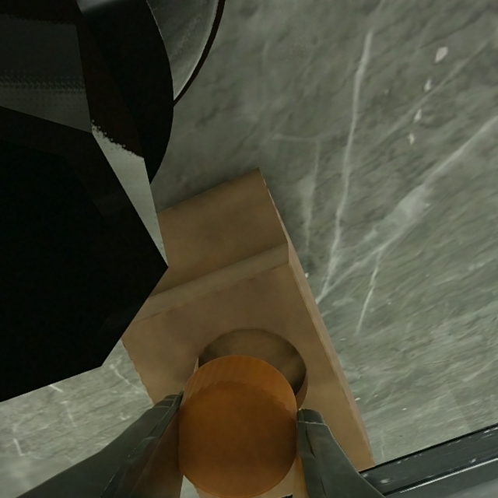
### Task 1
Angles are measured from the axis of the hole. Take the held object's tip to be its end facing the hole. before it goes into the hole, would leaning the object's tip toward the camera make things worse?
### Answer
no

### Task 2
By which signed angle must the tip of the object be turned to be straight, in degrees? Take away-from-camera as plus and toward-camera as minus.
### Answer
-3.5°

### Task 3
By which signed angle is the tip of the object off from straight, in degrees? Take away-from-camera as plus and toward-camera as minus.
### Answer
+3.5°

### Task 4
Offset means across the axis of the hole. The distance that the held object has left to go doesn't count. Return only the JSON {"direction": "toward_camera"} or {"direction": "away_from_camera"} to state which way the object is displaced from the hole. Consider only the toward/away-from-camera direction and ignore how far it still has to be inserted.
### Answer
{"direction": "away_from_camera"}

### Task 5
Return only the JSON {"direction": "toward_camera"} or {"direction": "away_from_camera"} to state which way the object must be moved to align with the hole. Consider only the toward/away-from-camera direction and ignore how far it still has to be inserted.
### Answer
{"direction": "toward_camera"}

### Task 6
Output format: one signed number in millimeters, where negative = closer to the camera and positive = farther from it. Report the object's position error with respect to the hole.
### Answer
3.0

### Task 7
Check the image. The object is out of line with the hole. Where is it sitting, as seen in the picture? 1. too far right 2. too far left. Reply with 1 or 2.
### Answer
2
